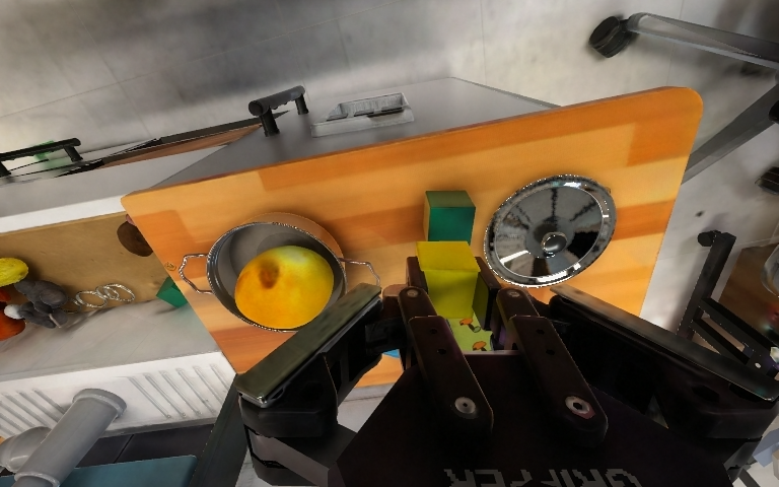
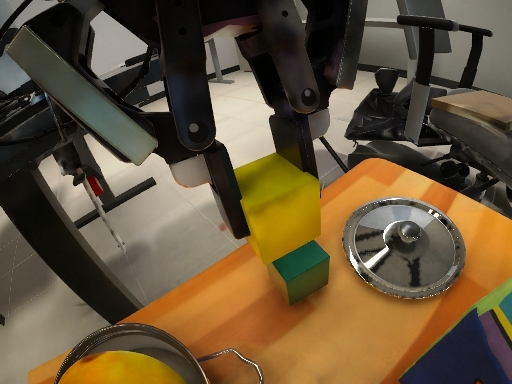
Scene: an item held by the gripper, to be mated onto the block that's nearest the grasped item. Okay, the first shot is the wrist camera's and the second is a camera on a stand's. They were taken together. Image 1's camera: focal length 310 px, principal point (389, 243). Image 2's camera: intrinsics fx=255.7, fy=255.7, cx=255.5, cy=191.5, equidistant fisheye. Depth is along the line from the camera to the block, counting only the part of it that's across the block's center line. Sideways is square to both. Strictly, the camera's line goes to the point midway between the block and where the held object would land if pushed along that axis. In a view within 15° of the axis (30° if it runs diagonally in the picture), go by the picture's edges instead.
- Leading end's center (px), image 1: (439, 264)
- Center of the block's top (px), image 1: (450, 228)
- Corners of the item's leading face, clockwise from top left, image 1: (415, 240), (467, 240), (461, 285), (413, 286)
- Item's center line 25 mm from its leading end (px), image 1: (446, 291)
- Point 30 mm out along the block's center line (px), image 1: (460, 252)
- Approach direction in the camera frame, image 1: [-0.01, -0.51, 0.86]
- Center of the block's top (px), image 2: (294, 251)
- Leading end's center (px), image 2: (276, 229)
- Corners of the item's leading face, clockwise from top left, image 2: (235, 224), (285, 200), (322, 235), (264, 266)
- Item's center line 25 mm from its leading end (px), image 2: (267, 185)
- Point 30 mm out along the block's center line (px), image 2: (290, 213)
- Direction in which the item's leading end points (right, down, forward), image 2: [0.19, 0.80, 0.57]
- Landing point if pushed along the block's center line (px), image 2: (283, 269)
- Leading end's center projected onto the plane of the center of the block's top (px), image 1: (432, 237)

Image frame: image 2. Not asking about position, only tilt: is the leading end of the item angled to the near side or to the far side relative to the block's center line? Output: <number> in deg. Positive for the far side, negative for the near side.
-1.1

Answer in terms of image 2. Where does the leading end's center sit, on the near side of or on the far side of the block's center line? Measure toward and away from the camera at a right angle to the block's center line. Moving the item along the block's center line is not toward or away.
Near side

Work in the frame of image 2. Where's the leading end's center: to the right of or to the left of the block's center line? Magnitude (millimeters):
Left, 8 mm

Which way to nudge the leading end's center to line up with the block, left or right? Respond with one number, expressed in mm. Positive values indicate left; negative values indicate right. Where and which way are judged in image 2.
-8
